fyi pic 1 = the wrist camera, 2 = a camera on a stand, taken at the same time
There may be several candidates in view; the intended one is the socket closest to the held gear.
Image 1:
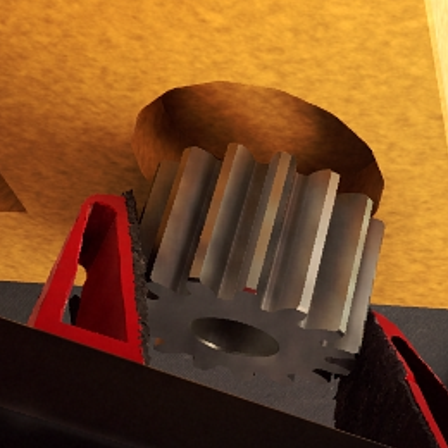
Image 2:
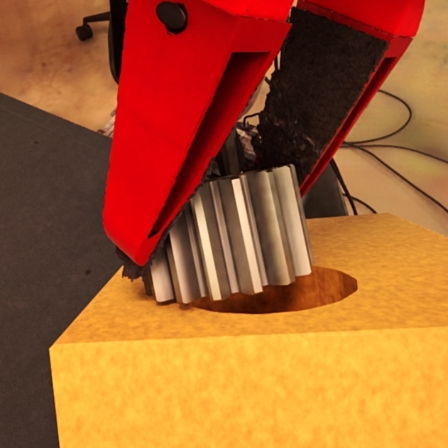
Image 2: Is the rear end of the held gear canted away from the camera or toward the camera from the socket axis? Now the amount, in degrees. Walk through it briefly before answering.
If it were straight, the held gear would be seen about 76° from end-on
It's seen about 78° from end-on
Its rear end leans 78 - 76 = 2° away from the camera, so its leading end points toward the camera
So: away, 2°

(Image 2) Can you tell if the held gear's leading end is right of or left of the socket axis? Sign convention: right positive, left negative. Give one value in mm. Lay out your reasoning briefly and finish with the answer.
Leading end at (228, 278), socket at (262, 285)
Gap along the axis ≈ 2.4 mm
Pushed straight in, it lands at (229, 287)
Its miss has a component of 32.7 px left
Scale that way ≈ 4.02 px/mm
Offset = 32.7 / 4.02 = 8.1 mm
So: -8.1
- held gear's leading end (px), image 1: (268, 209)
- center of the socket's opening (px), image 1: (256, 170)
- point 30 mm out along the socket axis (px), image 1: (213, 318)
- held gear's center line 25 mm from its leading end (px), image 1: (234, 336)
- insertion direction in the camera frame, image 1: [0.19, -0.81, 0.55]
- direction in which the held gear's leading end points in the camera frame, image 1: [0.20, -0.86, 0.46]
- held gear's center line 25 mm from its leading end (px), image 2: (209, 181)
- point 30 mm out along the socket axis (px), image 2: (250, 166)
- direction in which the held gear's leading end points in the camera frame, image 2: [0.20, 0.98, -0.04]
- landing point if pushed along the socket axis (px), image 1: (271, 198)

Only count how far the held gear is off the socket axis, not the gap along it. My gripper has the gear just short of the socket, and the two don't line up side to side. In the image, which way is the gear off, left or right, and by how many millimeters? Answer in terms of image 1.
Right, 3.9 mm

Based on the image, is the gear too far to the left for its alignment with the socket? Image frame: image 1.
No

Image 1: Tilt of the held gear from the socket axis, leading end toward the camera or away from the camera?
toward

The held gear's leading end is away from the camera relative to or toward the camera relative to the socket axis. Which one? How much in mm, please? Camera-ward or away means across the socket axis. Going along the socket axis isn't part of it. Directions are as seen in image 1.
away, 7.2 mm
